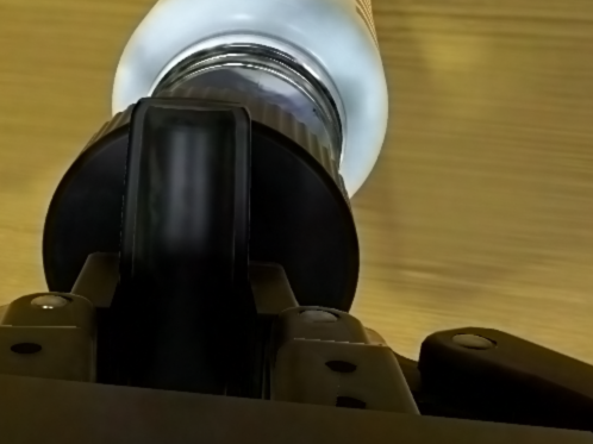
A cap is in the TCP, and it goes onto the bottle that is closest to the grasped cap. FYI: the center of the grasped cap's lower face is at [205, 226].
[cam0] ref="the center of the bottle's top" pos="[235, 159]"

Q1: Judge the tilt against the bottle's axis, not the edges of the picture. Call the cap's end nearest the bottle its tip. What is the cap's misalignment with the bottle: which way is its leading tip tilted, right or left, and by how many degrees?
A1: Left, 2 degrees
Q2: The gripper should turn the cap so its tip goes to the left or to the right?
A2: So the tip goes to the right.
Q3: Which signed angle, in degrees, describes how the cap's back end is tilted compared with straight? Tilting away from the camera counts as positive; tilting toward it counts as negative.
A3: -5°
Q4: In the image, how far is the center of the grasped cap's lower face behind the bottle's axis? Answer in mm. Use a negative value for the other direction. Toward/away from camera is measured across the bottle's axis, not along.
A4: -3
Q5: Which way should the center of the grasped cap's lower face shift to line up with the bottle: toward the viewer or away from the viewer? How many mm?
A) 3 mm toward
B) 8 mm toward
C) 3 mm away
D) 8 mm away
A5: C
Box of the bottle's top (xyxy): [136, 61, 336, 248]
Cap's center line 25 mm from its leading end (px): [196, 272]
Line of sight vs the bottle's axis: 23 degrees
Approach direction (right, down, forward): [0.18, -0.45, 0.88]
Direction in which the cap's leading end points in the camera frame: [0.11, -0.38, 0.92]
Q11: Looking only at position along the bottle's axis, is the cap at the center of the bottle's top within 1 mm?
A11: No
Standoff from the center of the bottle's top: 50 mm
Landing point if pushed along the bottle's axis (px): [229, 149]
